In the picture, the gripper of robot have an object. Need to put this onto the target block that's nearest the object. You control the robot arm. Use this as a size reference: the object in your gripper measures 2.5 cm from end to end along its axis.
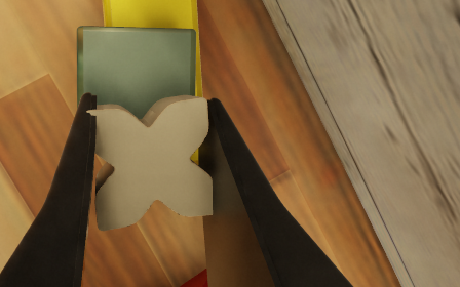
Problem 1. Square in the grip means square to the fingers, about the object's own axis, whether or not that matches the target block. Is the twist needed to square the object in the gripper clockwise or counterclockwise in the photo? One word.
clockwise
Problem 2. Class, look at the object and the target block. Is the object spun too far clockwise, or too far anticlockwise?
anticlockwise
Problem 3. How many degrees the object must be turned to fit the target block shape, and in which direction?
7° clockwise
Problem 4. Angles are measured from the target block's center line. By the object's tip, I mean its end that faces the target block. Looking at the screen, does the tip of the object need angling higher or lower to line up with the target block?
Higher
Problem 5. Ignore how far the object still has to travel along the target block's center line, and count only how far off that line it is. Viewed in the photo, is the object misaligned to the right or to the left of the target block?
Right
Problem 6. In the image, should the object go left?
Yes
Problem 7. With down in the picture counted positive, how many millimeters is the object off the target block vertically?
15.3 mm
